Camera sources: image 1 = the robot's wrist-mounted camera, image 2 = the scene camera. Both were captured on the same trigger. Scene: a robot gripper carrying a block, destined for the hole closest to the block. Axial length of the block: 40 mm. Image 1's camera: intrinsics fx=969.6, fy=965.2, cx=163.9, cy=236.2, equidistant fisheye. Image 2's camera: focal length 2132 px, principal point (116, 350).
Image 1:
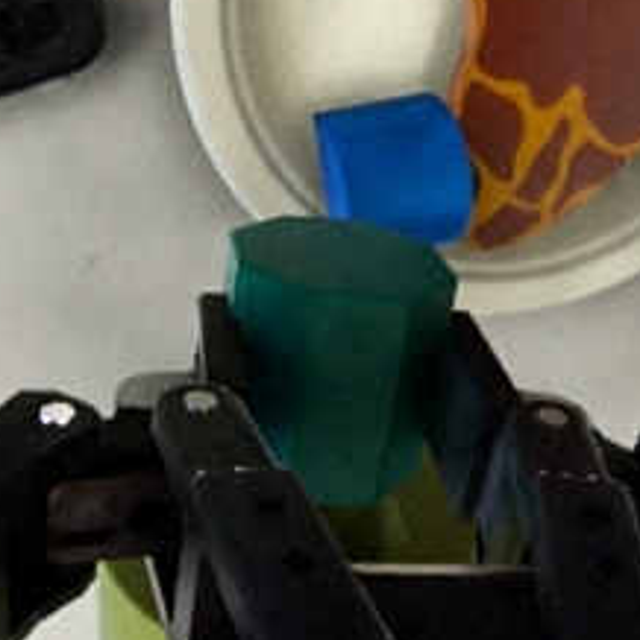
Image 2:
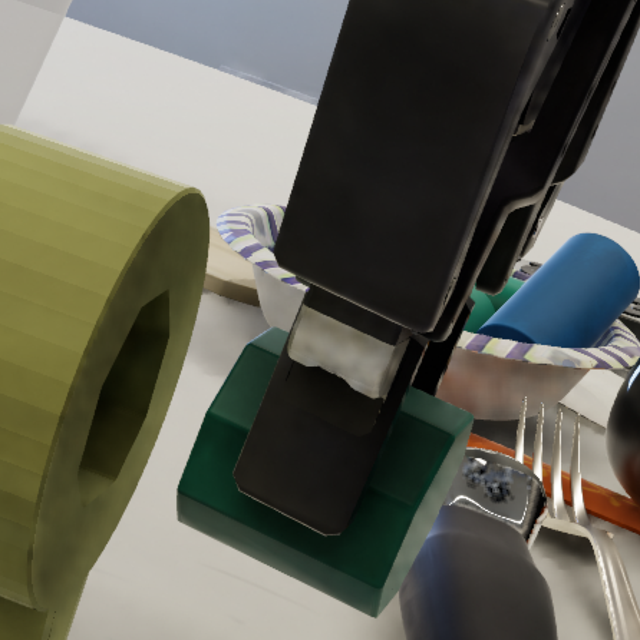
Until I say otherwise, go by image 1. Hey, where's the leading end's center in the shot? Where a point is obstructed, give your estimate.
(312, 449)
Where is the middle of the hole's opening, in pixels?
(301, 514)
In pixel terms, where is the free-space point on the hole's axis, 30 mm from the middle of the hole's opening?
(317, 391)
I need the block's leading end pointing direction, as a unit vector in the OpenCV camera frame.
[-0.07, 0.93, 0.35]
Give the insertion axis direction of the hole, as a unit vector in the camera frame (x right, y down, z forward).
[-0.03, 0.91, 0.42]
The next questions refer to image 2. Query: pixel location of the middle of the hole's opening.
(125, 402)
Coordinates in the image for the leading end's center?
(222, 425)
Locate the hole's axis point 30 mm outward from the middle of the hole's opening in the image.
(278, 458)
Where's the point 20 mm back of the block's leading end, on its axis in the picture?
(322, 472)
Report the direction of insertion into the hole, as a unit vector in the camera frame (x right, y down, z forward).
[-0.92, -0.33, 0.23]
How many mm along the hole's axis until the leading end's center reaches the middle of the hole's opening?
18.3 mm
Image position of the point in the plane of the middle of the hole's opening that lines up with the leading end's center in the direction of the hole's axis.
(128, 390)
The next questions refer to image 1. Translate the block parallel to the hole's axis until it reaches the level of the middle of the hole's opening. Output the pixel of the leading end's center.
(301, 522)
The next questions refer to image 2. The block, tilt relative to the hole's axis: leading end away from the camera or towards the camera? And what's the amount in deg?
1° away
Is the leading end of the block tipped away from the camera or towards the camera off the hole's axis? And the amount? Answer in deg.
1° away
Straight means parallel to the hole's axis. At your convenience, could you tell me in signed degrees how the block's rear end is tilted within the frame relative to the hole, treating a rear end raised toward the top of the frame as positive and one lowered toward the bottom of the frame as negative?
-5°
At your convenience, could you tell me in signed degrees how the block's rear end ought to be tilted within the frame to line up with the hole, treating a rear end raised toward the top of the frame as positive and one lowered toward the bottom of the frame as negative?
+5°
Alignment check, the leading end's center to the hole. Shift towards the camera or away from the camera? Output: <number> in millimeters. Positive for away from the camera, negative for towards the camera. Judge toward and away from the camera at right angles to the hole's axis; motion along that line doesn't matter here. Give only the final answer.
0.6
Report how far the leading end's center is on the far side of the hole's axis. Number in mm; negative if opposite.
-0.6
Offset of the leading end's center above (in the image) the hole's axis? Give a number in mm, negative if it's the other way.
2.2
